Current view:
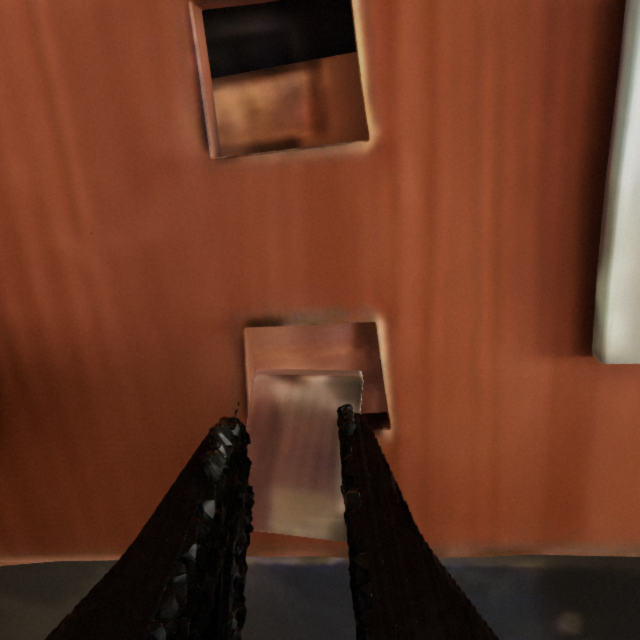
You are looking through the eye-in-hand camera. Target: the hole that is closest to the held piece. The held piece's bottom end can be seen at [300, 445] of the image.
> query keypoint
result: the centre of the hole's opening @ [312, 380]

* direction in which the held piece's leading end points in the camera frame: [0.04, -0.13, 0.99]
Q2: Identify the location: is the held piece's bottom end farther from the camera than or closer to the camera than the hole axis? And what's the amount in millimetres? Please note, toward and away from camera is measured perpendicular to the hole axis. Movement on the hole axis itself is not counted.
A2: 1 mm farther
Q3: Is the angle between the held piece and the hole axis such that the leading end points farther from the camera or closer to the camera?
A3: farther
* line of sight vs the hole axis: 27°
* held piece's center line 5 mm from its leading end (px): [298, 454]
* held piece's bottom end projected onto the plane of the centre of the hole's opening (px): [312, 382]
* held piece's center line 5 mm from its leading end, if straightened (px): [297, 459]
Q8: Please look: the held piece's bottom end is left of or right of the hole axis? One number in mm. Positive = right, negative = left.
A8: 0
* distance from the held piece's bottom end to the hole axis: 1 mm
